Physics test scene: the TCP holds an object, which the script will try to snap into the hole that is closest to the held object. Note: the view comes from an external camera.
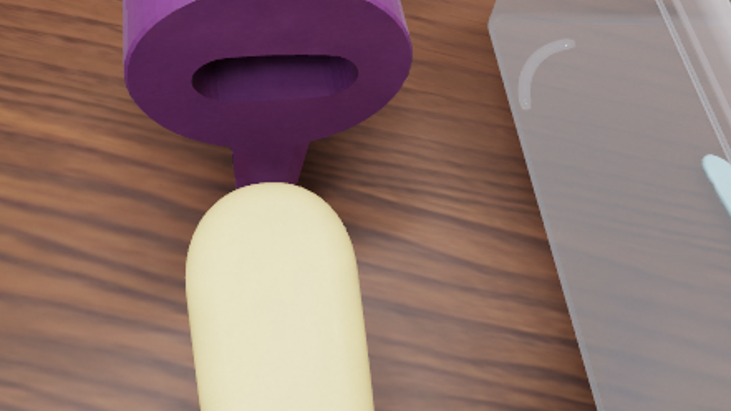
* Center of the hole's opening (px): [278, 78]
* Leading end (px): [263, 185]
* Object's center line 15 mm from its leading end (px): [275, 284]
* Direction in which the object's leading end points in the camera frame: [-0.25, -0.86, 0.44]
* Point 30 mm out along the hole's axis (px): [302, 244]
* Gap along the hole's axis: 21.5 mm
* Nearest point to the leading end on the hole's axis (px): [295, 193]
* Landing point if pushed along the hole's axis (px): [248, 67]

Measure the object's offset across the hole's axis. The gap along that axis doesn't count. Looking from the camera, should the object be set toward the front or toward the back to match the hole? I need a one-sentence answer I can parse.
It should be set toward the back.

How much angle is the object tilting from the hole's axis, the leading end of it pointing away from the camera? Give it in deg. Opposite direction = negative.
-1

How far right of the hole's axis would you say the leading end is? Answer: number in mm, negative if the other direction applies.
-4.4
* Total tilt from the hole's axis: 1°
